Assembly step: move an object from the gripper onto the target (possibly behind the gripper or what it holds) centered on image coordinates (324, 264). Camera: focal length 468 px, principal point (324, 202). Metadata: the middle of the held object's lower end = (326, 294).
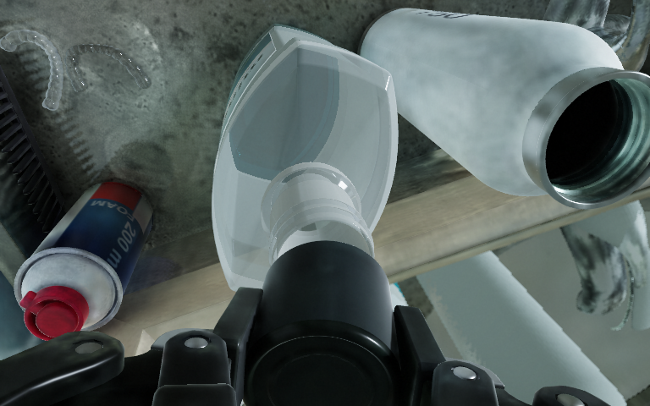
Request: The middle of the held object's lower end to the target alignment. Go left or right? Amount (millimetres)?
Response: right, 1.9 mm

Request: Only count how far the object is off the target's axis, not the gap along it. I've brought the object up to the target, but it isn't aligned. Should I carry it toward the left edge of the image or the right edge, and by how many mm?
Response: The right edge, 1.9 mm

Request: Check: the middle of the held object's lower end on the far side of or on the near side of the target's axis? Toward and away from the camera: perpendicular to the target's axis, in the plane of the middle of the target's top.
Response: far side

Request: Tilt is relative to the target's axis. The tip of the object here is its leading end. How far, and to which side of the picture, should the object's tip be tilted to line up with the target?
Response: 10° to the left

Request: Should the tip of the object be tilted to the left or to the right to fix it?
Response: The tip should be tilted to the left.
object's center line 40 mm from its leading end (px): (320, 389)
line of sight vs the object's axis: 36 degrees
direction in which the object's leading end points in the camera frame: [0.04, -0.41, 0.91]
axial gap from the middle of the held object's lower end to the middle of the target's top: 6.4 mm
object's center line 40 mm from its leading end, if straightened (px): (349, 388)
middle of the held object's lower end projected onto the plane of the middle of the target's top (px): (323, 283)
